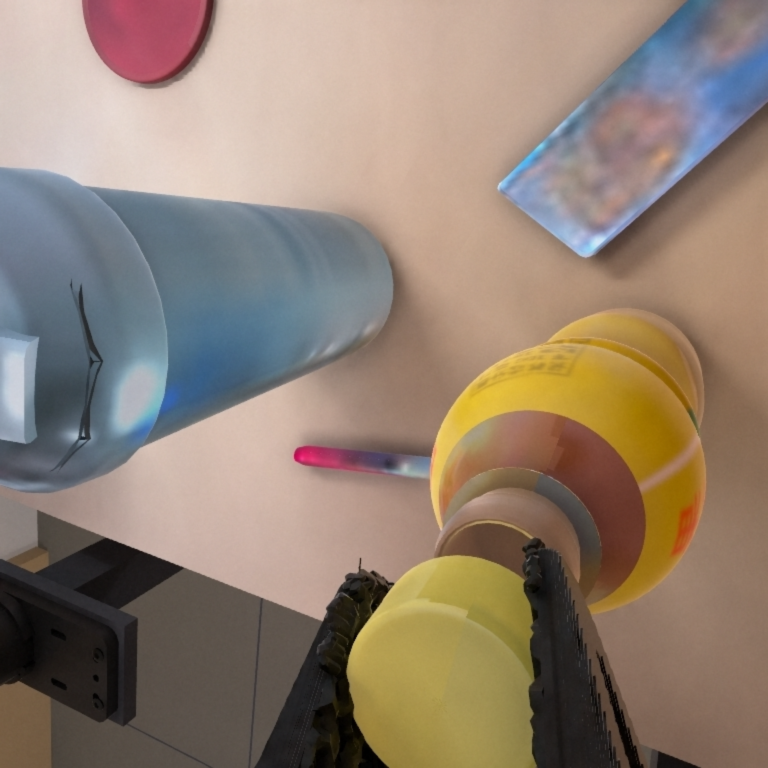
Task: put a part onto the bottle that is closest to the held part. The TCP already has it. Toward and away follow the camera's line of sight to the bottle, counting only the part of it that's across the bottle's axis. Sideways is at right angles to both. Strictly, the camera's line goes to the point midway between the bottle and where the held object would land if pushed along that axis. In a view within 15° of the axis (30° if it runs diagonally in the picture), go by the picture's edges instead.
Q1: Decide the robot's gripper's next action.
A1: Tilt the part's tail end 2.2° left and 4.2° away from the camera, pivoting on its leading end. Shift the part 2.0 mm left and 1.9 mm toward the camera. Then slide it straight on.
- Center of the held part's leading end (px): (469, 645)
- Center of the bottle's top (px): (496, 579)
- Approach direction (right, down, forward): [0.42, -0.19, 0.89]
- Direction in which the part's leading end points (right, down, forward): [0.36, -0.14, 0.92]
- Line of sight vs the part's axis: 31.9°
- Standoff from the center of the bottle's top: 18.3 mm
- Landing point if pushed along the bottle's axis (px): (500, 593)
